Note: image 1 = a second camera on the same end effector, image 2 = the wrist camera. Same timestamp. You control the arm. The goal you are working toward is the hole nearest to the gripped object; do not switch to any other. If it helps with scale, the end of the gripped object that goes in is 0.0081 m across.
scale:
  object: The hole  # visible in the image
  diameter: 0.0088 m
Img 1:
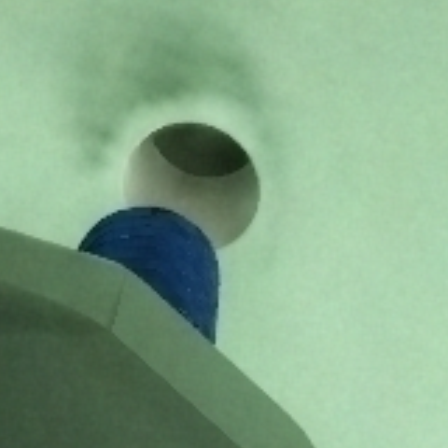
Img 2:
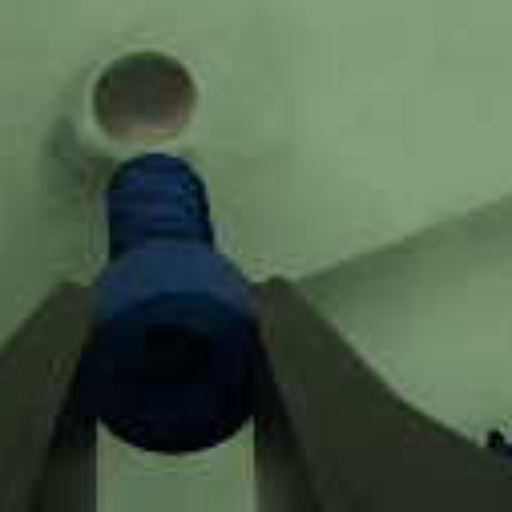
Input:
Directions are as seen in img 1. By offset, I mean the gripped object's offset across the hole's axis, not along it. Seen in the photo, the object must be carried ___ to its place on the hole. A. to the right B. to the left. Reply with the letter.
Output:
A
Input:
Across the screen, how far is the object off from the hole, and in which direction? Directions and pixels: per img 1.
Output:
1 mm to the left
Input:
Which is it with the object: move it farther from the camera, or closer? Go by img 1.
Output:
Move it farther from the camera, 1 mm.
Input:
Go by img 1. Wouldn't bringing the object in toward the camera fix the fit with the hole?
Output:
No
